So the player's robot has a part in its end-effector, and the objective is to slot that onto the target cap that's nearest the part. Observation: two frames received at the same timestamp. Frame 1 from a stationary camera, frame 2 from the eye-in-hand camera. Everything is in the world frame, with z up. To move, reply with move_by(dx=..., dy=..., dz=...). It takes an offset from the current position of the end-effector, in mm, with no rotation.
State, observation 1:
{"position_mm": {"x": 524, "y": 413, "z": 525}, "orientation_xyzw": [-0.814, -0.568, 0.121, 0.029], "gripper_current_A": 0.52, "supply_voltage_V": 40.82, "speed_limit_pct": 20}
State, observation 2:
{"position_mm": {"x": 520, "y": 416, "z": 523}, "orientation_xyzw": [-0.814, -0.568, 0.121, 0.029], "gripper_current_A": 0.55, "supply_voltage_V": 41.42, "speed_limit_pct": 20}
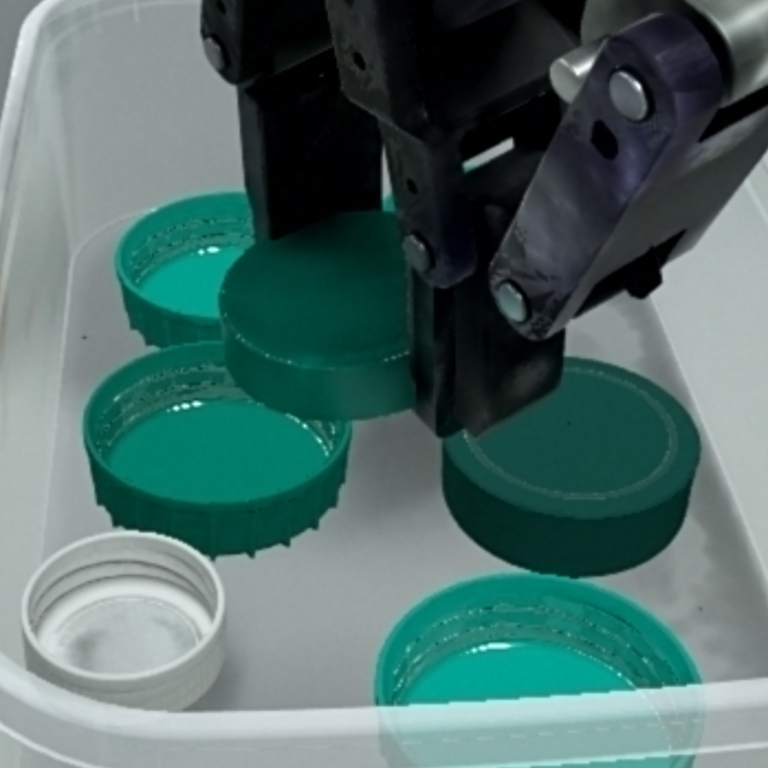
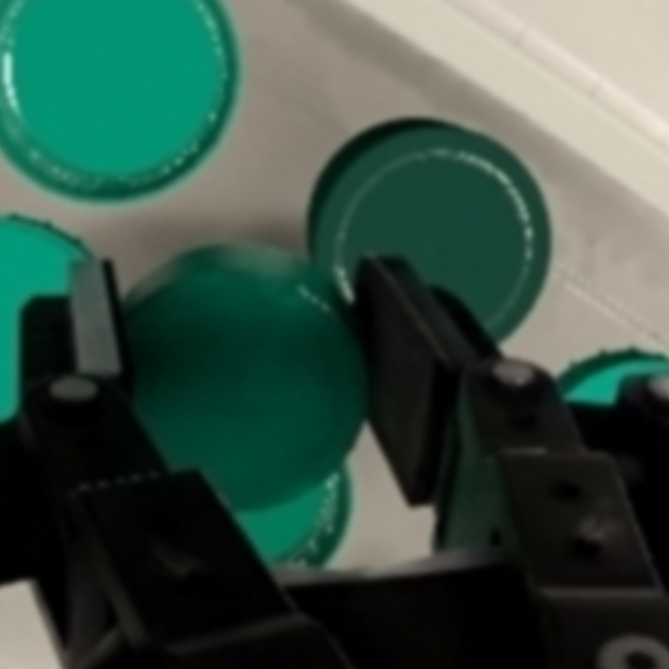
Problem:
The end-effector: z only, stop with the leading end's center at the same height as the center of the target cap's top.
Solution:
move_by(dx=0, dy=0, dz=-4)
